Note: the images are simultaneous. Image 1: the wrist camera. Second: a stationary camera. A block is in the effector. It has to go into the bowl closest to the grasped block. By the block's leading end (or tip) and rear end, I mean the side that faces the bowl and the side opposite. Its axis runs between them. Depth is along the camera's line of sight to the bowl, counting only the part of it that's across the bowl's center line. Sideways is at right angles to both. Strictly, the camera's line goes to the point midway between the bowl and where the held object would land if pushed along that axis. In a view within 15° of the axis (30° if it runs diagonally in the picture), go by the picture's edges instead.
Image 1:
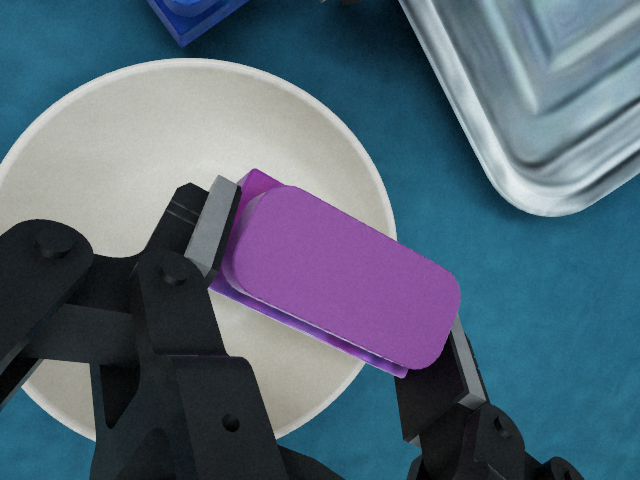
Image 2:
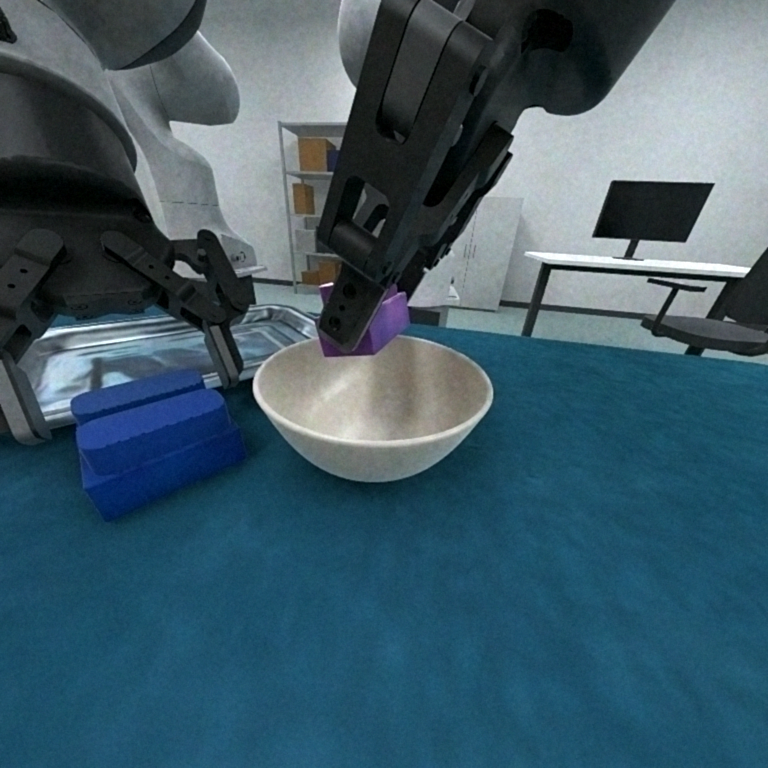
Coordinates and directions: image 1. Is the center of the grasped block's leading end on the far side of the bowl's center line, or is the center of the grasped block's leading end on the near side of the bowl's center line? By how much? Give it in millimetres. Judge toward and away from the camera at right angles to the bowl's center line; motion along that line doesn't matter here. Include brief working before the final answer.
Image 1: leading end at (306, 277), bowl at (206, 273)
Image 2: leading end at (372, 339), bowl at (375, 369)
Let g be the gap along the axis, d the offset away from image 1's camera, and s the offset to the right in image 1
s ≈ 25.3 mm
In image 1 it looks 4.6 mm out along the axis: 0.24 g + 0.91 d - 0.34 s = 4.6
In image 2 it looks 17.7 mm out along the axis: 0.9 g + 0.23 d + 0.37 s = 17.7
Solving: g = 6.0 mm, d = 12.9 mm
Final answer: 12.9 mm to the far side
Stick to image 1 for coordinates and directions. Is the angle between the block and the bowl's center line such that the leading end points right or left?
Left
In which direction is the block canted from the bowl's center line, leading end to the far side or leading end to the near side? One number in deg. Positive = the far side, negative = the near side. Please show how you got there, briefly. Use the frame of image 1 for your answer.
Leading end at (306, 277)
30 mm back along its center line: (348, 280)
If it were straight, that would be at (333, 307)
The difference has a component of 15.8 px to the near side
At about 3.94 px/mm, that's 15.8 / 3.94 = 4.0 mm
Its rear end leans asin(4.0 / 30) = 8° that way, so its leading end points to the far side
Final answer: 8
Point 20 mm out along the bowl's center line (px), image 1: (208, 291)
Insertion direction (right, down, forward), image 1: [-0.24, -0.17, 0.96]
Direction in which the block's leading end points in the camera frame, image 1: [-0.36, 0.04, 0.93]
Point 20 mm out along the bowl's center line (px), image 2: (376, 332)
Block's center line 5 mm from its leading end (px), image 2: (370, 331)
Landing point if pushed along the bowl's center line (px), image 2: (372, 348)
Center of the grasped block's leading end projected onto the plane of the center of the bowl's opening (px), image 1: (302, 272)
